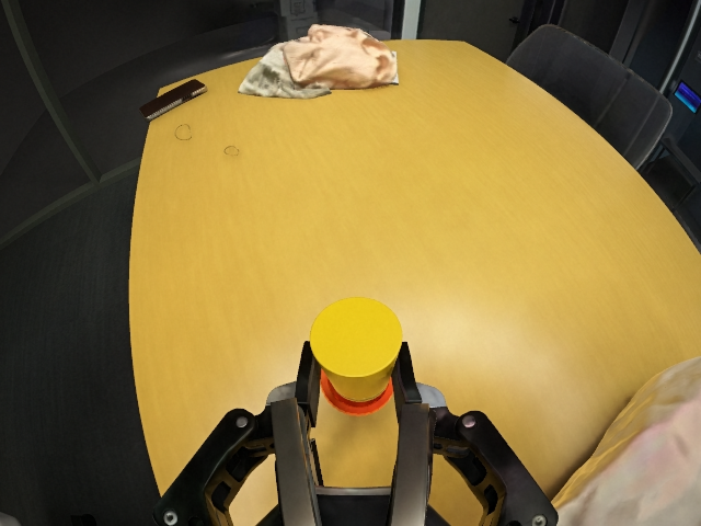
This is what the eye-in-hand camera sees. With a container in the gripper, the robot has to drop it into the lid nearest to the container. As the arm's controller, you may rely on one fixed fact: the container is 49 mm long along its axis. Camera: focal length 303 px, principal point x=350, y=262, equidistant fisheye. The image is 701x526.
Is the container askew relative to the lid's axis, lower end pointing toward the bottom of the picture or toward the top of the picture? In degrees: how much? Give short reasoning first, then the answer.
Lower end at x=360, y=374
30 mm back along its center line: x=357, y=352
If it were straight, that would be at x=363, y=362
The difference has a component of 10.9 px toward the top of the picture
At about 1.93 px/mm, that's 10.9 / 1.93 = 5.6 mm
Its top leans asin(5.6 / 30) = 11° that way, so its lower end points toward the bottom of the picture
Answer: 11° down

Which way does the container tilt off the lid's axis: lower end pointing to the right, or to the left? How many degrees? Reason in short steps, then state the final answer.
Lower end at x=360, y=374
30 mm back along its center line: x=357, y=352
If it were straight, that would be at x=363, y=362
The difference has a component of 5.2 px to the left
At about 2.02 px/mm, that's 5.2 / 2.02 = 2.6 mm
Its top leans asin(2.6 / 30) = 5° that way, so its lower end points to the right
Answer: 5° right

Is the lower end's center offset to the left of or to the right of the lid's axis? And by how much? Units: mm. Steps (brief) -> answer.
Lower end at x=360, y=374, lid at x=358, y=376
Gap along the axis ≈ 15.7 mm
Pushed straight in, it lands at x=359, y=379
Its miss has a component of 0.9 px to the right
Scale that way ≈ 1.58 px/mm
Offset = 0.9 / 1.58 = 0.6 mm
Answer: 0.6 mm right
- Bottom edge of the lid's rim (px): x=358, y=407
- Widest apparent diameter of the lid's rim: 61 px
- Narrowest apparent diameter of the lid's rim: 58 px
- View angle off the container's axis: 22°
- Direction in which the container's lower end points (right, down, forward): [0.07, 0.68, 0.73]
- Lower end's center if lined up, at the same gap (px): x=359, y=372
